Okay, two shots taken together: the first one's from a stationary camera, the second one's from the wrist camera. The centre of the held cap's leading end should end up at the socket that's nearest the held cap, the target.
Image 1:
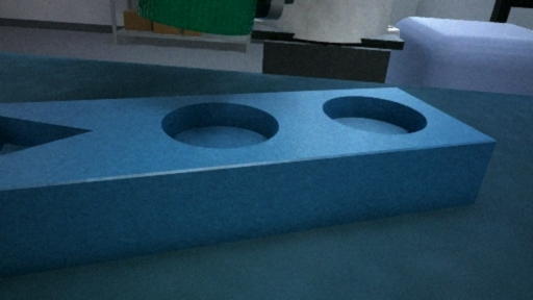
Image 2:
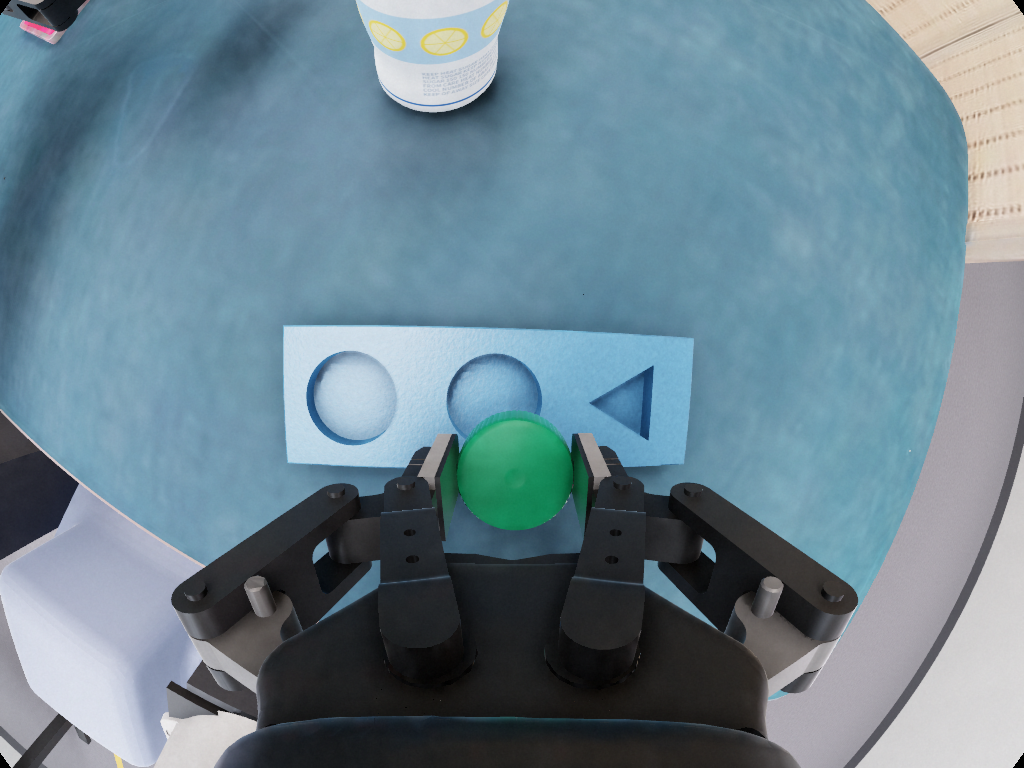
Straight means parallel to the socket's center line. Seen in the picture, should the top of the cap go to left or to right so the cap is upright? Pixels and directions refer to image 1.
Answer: left
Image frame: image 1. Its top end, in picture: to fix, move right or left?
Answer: left
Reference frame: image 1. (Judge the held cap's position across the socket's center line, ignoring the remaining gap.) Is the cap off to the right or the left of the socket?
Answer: It's off to the left.
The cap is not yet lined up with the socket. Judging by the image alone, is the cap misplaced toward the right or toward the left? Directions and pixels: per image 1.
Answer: Toward the left
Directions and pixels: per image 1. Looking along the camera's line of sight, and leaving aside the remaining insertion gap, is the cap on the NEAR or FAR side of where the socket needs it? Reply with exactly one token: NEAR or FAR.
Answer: FAR
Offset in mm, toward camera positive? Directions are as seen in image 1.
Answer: -17.9 mm
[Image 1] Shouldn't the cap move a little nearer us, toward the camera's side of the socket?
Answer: Yes
